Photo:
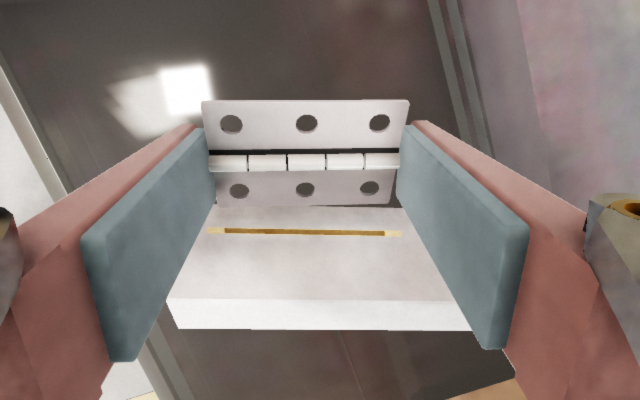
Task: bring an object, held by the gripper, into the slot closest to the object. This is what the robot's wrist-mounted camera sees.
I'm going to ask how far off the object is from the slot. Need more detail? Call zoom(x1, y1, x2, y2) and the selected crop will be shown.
zoom(180, 60, 490, 370)
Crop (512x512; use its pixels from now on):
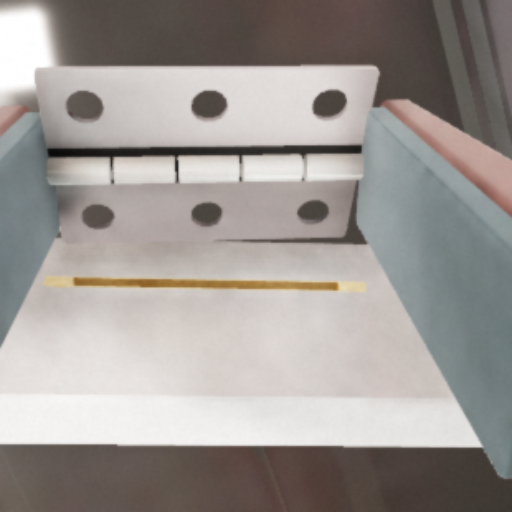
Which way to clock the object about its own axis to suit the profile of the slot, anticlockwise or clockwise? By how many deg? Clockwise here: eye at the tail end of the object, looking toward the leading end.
4 degrees clockwise
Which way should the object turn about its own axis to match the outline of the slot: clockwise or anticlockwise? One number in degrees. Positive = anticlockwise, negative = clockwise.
-4
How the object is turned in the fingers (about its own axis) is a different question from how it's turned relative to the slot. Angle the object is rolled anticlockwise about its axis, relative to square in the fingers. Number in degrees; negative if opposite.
+2
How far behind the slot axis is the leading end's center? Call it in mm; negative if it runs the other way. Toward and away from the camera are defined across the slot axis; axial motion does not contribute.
+0.2
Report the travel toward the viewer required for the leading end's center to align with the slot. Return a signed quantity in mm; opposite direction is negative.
+0.2
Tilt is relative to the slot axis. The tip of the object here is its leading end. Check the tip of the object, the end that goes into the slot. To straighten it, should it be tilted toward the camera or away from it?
Away from it
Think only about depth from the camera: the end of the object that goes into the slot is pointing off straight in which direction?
Toward the camera
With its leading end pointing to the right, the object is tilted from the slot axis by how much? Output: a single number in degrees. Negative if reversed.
0
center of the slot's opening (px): [206, 284]
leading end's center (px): [206, 238]
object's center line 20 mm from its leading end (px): [208, 143]
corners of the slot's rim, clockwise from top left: [72, 277], [338, 282], [339, 290], [71, 285]
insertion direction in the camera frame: [-0.04, 0.69, 0.73]
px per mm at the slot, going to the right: 5.4
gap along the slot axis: 12.3 mm
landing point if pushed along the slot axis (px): [205, 283]
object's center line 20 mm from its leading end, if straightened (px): [208, 149]
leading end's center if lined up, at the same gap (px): [207, 239]
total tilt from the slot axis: 4 degrees
